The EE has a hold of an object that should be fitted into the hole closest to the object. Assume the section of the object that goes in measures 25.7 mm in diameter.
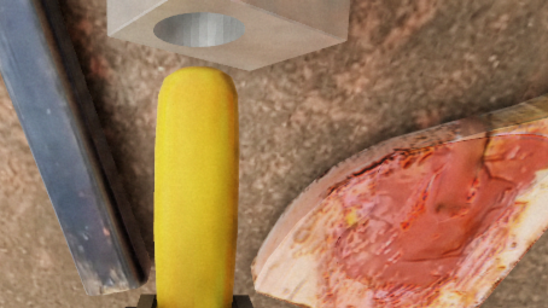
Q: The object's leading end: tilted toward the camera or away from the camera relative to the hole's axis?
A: Toward
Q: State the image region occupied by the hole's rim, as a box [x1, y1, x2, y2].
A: [153, 12, 245, 46]
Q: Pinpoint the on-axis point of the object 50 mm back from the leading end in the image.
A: (195, 230)
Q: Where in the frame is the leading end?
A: (198, 70)
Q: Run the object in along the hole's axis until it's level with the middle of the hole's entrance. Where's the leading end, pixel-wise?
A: (199, 28)
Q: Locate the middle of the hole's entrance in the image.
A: (199, 31)
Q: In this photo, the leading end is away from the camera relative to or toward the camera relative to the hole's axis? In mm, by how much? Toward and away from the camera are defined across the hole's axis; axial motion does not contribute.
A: Toward, 2.4 mm
